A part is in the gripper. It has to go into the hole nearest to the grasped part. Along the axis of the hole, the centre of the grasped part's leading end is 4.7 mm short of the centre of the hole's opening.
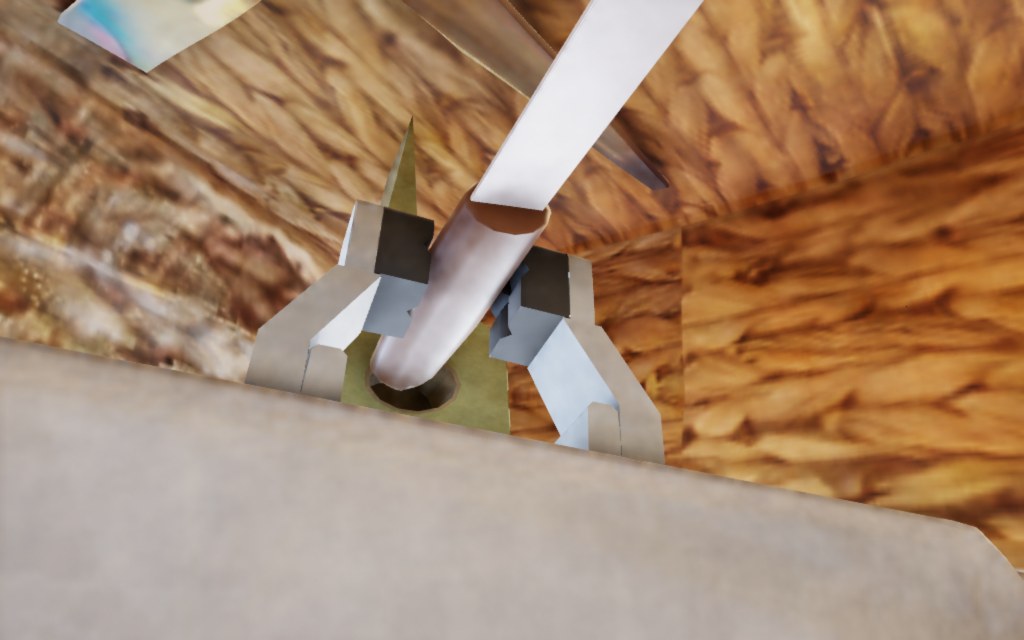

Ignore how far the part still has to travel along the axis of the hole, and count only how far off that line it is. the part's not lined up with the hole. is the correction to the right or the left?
to the right
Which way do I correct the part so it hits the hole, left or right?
right
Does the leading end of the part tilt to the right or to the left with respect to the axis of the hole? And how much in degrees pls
Right, 1.3°
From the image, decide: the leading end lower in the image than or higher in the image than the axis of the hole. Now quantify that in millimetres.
Higher, 1 mm
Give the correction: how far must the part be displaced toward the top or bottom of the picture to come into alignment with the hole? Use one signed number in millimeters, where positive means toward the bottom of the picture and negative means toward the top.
+1 mm
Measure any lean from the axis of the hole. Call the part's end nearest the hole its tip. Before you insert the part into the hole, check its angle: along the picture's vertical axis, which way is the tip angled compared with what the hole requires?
Up
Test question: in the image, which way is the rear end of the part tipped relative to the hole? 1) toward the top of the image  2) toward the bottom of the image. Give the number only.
2
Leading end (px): (400, 371)
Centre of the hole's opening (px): (413, 381)
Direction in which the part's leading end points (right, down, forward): [-0.32, 0.36, 0.87]
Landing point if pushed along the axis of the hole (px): (396, 377)
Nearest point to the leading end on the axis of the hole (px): (418, 375)
